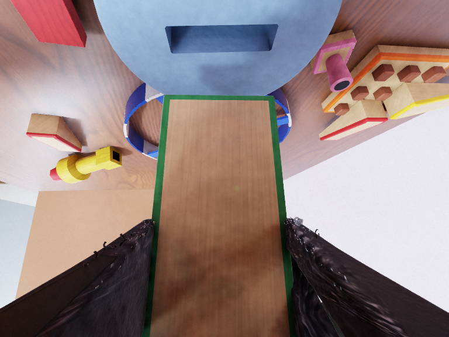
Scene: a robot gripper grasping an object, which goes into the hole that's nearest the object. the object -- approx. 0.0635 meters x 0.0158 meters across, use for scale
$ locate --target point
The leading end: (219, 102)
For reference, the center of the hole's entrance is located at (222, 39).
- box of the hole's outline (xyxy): [164, 24, 279, 53]
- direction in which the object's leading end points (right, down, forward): [-0.01, -0.95, 0.30]
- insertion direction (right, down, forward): [-0.08, -0.95, 0.31]
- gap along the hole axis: 36 mm
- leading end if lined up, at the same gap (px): (227, 88)
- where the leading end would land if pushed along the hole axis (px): (215, 56)
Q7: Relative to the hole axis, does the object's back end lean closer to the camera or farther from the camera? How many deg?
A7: 1° farther
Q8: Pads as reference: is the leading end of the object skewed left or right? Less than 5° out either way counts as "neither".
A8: neither
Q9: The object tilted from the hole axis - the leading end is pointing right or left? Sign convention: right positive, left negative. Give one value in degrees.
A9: 4
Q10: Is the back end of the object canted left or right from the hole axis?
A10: left
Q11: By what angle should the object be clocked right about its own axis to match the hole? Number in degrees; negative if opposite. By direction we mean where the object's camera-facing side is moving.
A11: 0
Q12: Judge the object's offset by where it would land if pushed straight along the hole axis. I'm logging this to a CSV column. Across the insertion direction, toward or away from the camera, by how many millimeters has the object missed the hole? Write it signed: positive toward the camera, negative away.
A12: -11
